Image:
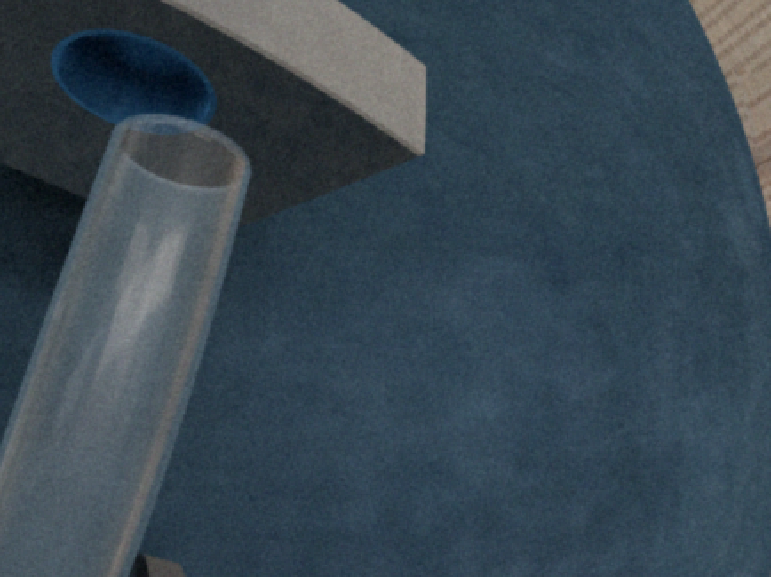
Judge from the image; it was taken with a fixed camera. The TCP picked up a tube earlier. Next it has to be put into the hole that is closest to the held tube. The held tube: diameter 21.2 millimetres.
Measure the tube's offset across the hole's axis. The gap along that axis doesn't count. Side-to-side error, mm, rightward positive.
10.2 mm
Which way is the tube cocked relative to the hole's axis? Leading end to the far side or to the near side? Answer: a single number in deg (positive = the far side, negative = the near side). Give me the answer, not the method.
0
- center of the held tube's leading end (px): (181, 154)
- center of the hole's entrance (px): (131, 87)
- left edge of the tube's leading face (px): (112, 130)
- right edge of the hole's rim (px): (207, 113)
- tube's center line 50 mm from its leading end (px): (69, 498)
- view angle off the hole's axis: 58 degrees
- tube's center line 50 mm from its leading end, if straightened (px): (71, 498)
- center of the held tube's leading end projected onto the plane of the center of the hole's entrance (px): (195, 106)
